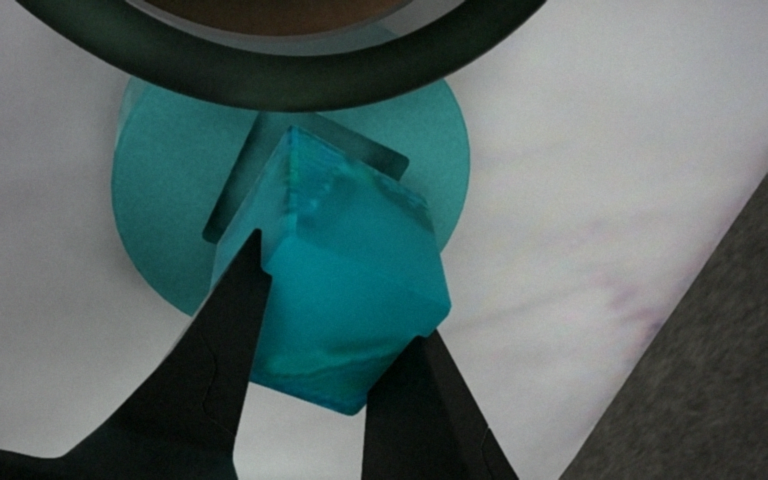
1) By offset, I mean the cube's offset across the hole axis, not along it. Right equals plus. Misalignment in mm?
1.0 mm
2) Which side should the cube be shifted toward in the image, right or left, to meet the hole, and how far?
Left, 1.0 mm
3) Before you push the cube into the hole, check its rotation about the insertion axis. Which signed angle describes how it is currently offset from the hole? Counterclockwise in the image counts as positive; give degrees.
-2.5°
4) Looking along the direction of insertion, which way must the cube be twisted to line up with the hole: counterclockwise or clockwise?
counterclockwise
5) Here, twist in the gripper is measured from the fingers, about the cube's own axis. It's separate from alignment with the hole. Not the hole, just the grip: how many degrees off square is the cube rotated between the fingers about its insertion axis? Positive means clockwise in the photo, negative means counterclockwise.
1.9°
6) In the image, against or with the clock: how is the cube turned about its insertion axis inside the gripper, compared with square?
with the clock
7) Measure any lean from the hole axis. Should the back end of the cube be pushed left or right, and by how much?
Right, 11.0°
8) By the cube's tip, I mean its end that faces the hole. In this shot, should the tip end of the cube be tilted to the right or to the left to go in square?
It should be tilted to the left.
